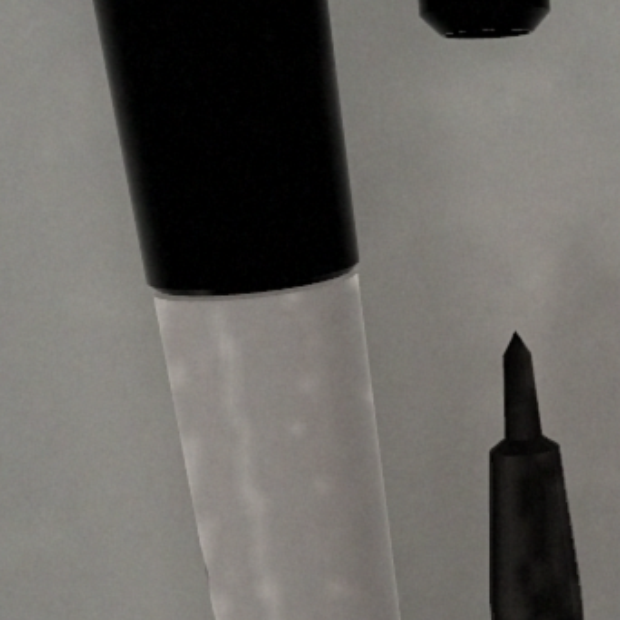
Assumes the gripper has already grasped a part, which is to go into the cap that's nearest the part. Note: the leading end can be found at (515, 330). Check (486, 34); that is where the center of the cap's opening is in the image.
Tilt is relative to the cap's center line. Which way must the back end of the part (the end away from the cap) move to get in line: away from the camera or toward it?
Away from the camera

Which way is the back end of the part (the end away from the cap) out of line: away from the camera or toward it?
Toward it

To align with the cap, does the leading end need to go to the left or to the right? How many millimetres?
Left, 1 mm
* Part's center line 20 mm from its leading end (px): (533, 562)
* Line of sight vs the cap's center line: 85°
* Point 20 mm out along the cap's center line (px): (505, 285)
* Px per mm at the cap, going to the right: 12.8

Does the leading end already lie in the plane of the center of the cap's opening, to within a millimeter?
No
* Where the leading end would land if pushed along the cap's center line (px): (493, 31)
